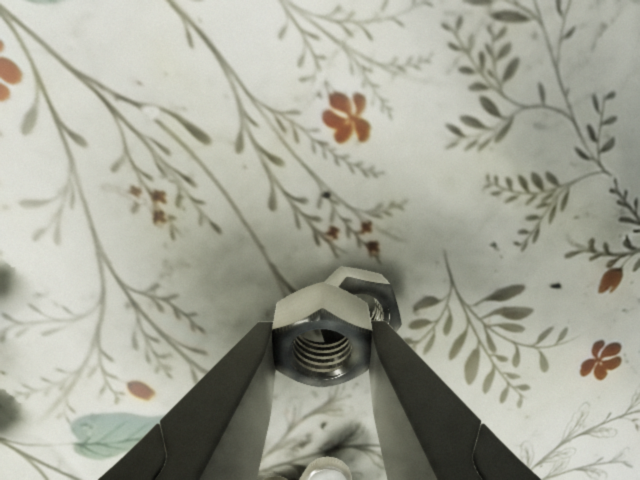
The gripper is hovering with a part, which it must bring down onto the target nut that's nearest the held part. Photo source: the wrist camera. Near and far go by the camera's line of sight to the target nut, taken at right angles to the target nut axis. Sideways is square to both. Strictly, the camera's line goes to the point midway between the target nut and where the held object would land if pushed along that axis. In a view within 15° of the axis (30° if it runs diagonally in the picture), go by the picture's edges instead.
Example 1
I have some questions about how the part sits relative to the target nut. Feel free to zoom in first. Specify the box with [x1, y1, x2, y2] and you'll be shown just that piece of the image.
[230, 160, 490, 420]
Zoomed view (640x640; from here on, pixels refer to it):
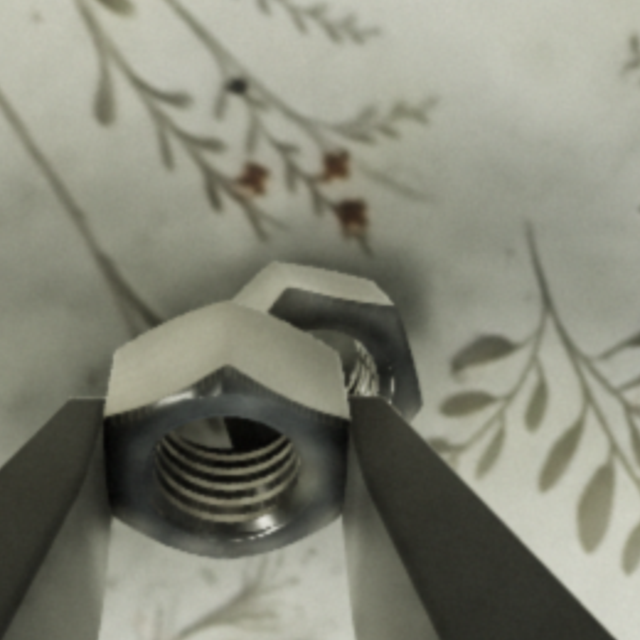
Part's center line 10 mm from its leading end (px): (226, 464)
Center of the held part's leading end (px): (226, 392)
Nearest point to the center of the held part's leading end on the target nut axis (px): (329, 411)

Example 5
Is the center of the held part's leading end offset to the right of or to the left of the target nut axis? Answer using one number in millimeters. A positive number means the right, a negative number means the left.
-9

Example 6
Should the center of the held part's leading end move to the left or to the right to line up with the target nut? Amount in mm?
Right, 9 mm

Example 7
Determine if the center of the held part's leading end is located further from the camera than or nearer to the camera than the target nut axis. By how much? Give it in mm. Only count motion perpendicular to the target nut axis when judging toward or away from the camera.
Nearer, 7 mm

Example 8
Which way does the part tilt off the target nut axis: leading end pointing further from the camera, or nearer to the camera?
Nearer
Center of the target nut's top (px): (320, 393)
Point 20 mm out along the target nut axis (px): (373, 491)
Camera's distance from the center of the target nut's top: 9.9 cm
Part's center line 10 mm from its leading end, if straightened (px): (240, 438)
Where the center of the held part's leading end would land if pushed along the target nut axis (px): (221, 375)
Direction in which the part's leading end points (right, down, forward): [0.01, -0.49, 0.87]

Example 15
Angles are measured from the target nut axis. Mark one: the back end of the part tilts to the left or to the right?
left

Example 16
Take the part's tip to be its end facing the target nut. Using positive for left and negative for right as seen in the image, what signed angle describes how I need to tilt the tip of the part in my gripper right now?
13°
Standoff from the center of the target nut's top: 4 mm
